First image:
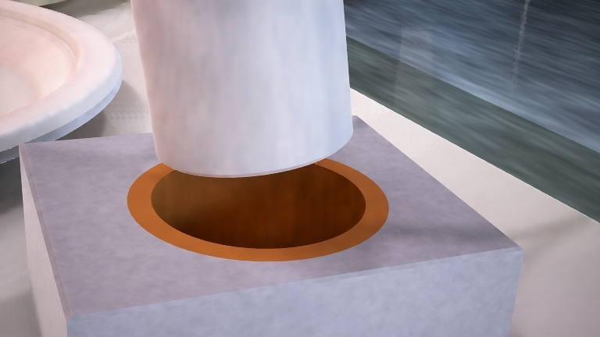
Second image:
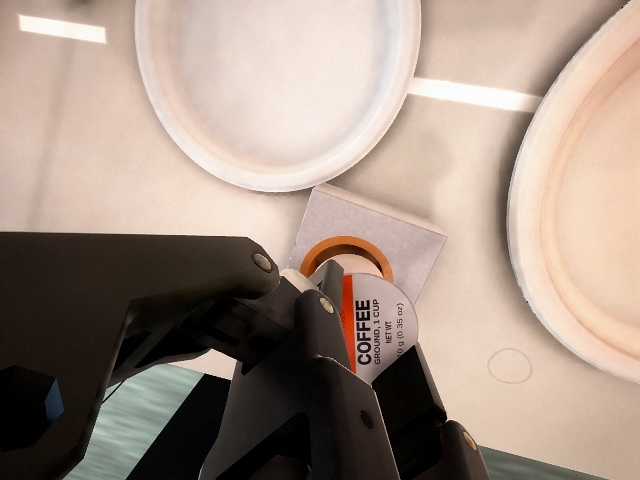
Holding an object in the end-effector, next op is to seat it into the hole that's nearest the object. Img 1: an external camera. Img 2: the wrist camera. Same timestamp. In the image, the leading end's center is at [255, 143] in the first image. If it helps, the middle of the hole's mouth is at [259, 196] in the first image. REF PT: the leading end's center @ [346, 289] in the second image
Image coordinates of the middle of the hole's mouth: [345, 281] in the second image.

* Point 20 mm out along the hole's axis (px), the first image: [263, 101]
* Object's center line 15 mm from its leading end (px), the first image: [246, 68]
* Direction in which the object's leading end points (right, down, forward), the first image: [0.10, 0.93, 0.35]
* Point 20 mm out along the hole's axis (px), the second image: [342, 297]
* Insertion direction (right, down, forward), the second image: [0.15, -0.27, 0.95]
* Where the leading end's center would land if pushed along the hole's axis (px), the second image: [348, 281]
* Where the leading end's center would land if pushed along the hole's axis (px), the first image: [253, 193]
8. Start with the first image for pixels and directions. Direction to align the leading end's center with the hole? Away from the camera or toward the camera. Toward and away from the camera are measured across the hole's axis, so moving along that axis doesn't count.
Toward
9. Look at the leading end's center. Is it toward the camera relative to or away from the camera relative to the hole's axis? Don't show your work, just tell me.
Away
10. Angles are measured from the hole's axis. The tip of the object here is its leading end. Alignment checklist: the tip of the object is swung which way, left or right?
right
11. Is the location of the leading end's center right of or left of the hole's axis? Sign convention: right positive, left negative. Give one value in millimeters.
-1.2
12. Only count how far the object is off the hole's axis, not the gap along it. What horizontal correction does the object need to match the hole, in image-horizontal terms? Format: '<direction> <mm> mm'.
right 1.2 mm
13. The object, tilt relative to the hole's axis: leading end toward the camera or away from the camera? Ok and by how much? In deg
Toward, 3 deg
